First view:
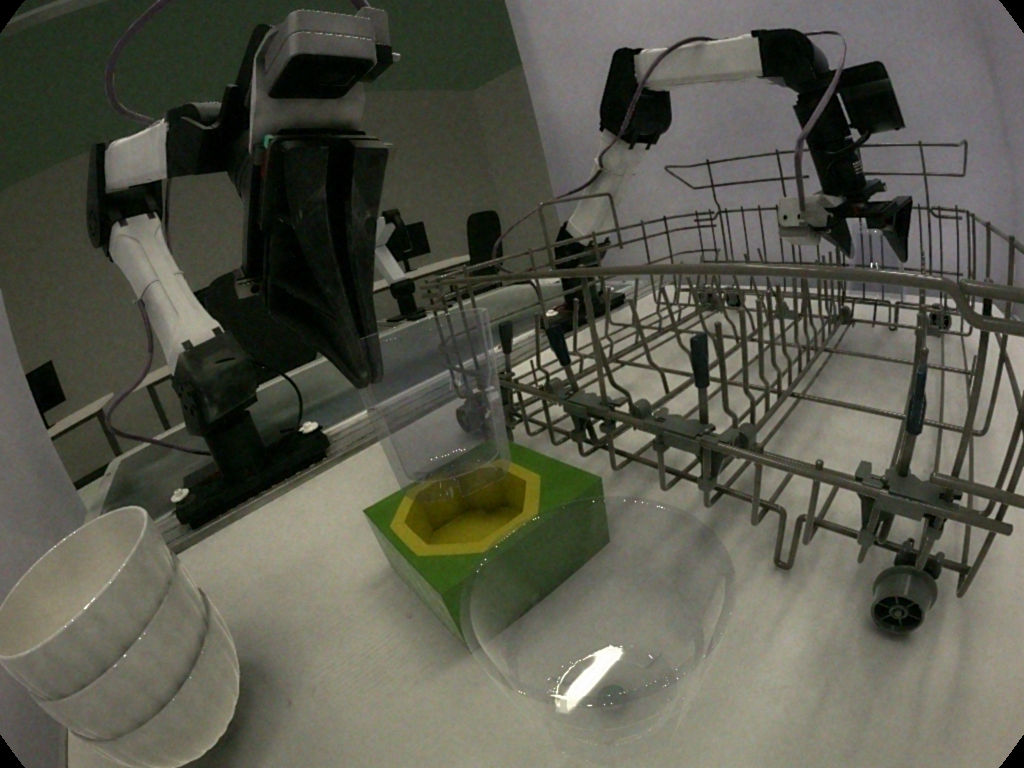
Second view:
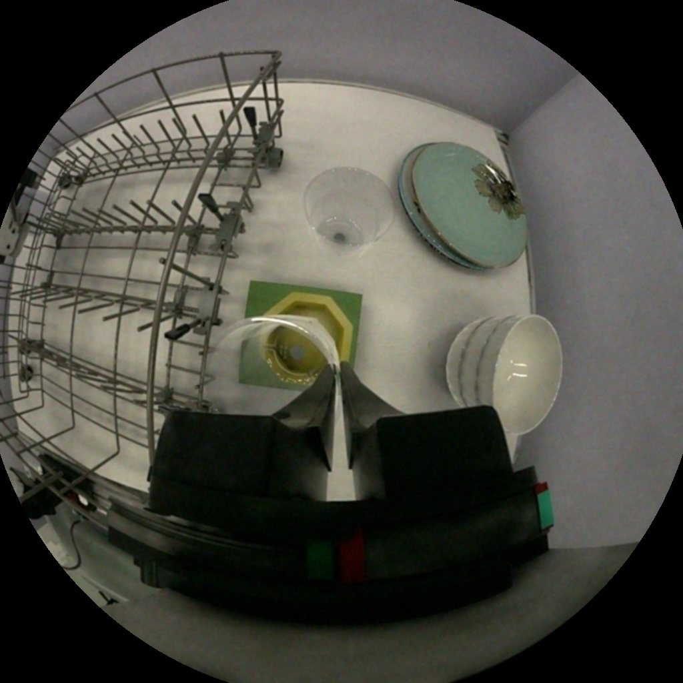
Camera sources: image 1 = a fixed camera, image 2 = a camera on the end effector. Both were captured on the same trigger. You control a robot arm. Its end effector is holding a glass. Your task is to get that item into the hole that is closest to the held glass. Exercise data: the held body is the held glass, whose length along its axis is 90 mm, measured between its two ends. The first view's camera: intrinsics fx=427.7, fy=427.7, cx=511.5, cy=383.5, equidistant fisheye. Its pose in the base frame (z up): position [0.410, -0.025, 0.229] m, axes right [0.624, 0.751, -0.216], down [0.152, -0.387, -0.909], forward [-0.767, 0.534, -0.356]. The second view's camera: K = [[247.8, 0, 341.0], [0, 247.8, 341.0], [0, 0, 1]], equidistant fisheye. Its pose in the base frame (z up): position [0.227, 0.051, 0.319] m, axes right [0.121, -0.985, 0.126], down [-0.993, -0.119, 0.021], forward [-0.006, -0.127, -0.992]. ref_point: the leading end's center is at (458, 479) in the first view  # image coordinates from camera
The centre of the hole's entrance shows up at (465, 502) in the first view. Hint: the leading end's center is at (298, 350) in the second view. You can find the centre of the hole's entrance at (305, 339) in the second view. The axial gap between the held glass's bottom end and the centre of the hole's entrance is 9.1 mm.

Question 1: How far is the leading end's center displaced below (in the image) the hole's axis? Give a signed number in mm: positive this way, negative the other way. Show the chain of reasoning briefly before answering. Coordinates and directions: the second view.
Leading end at (298, 350), hole at (305, 339)
Gap along the axis ≈ 9.1 mm
Pushed straight in, it lands at (299, 350)
Its miss has a component of 10.7 px down in the image
Scale that way ≈ 1.08 px/mm
Offset = 10.7 / 1.08 = 9.9 mm
Final answer: +9.9

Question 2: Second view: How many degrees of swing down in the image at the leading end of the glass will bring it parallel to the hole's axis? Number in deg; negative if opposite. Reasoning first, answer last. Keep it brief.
Leading end at (298, 350)
50 mm back along its center line: (285, 369)
If it were straight, that would be at (295, 354)
The difference has a component of 14.5 px down in the image
At about 1.44 px/mm, that's 14.5 / 1.44 = 10.1 mm
Its back end leans asin(10.1 / 50) = 12° that way, so its leading end points up in the image
Final answer: +12

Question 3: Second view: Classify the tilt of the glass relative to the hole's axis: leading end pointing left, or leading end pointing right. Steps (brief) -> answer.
Leading end at (298, 350)
50 mm back along its center line: (285, 369)
If it were straight, that would be at (295, 354)
The difference has a component of 10.8 px left
At about 1.43 px/mm, that's 10.8 / 1.43 = 7.6 mm
Its back end leans asin(7.6 / 50) = 9° that way, so its leading end points right
Final answer: Right
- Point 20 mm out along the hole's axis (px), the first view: (455, 473)
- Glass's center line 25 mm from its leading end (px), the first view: (445, 439)
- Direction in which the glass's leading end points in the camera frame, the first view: [0.25, 0.96, 0.11]
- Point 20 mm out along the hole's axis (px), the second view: (305, 339)
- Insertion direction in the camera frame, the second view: [-0.13, -0.02, 0.99]
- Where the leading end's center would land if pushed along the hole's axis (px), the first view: (462, 491)

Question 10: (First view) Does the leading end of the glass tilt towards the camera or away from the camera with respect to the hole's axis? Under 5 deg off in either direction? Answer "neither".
Towards

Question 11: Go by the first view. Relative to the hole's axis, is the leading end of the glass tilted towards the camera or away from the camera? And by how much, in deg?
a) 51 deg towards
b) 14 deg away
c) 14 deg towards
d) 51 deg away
c
